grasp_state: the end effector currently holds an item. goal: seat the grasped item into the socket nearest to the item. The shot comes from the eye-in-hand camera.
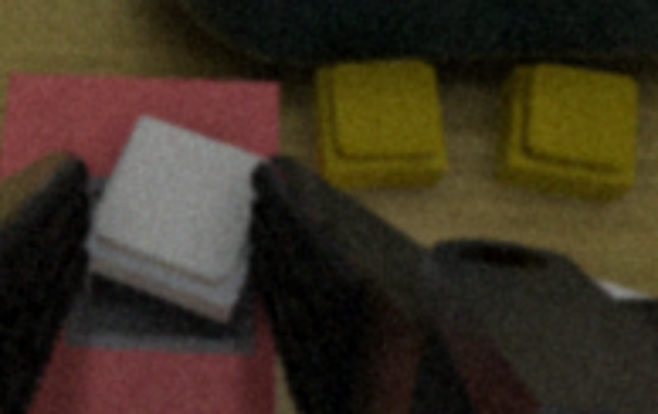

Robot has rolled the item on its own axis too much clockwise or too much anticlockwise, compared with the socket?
clockwise
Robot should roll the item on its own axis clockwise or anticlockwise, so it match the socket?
anticlockwise
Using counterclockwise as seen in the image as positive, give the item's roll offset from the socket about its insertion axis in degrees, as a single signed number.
-20
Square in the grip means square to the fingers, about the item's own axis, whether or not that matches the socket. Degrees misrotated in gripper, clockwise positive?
+22°
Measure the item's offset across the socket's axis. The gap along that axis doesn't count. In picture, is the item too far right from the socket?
Yes
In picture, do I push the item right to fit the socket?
No
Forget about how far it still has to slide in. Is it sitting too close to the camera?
No
